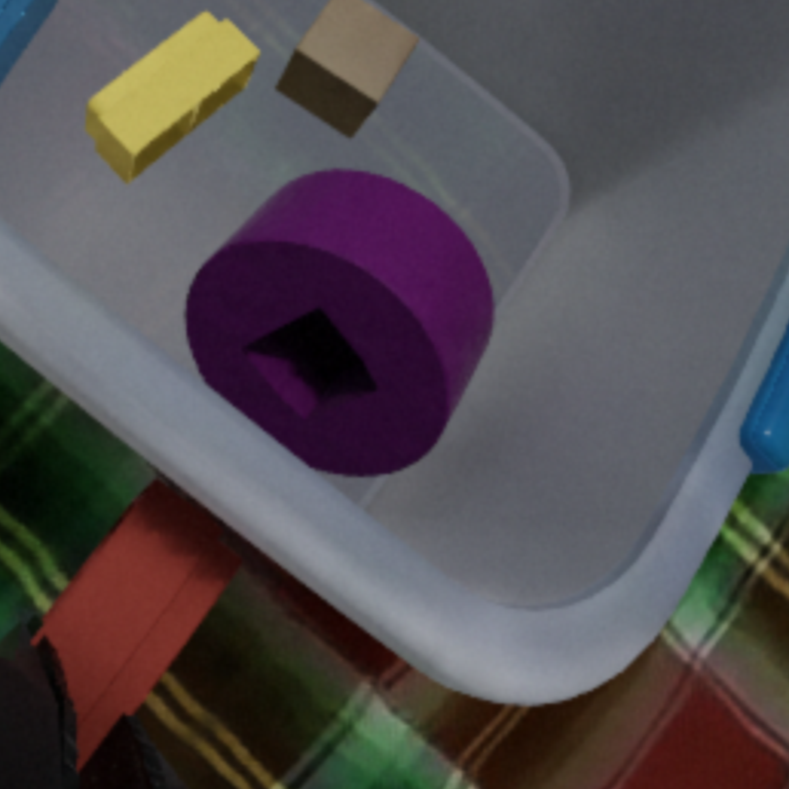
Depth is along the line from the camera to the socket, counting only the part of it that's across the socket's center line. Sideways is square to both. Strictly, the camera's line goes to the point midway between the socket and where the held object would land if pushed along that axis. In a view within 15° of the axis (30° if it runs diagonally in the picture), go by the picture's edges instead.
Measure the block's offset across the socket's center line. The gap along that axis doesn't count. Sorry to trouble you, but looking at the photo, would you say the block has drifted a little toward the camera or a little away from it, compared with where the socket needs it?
toward
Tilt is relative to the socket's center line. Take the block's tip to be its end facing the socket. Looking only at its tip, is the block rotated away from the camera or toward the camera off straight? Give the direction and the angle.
Toward the camera, 18.6°
